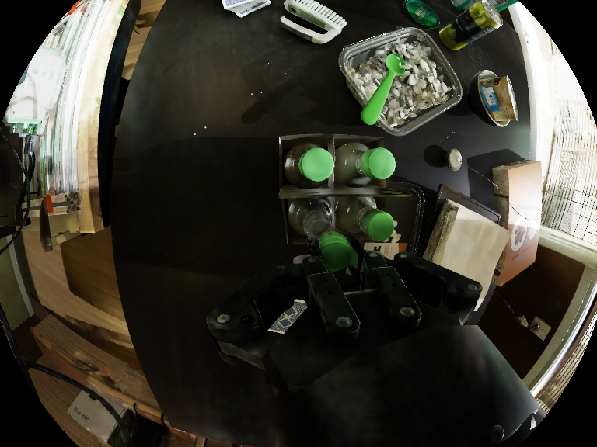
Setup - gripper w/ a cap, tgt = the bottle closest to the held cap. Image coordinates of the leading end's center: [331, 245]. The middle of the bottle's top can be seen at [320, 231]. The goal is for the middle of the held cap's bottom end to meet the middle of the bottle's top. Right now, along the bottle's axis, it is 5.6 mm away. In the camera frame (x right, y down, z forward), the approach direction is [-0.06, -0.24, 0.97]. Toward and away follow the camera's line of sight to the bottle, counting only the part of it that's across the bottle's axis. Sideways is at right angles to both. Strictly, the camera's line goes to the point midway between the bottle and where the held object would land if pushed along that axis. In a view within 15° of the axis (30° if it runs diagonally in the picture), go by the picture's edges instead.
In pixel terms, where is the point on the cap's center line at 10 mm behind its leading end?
[333, 252]
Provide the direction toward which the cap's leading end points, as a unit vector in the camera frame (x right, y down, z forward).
[-0.05, -0.39, 0.92]
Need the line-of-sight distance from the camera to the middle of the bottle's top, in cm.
17.0 cm
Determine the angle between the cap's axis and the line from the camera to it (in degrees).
31
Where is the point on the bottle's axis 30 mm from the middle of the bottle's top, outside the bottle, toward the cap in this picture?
[327, 243]
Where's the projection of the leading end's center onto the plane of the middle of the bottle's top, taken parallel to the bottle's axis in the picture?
[329, 243]
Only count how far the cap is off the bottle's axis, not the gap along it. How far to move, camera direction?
13 mm toward the camera.
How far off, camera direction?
13 mm too far from the camera.
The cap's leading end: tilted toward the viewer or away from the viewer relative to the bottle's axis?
toward
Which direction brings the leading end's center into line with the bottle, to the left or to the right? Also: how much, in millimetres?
1 mm left
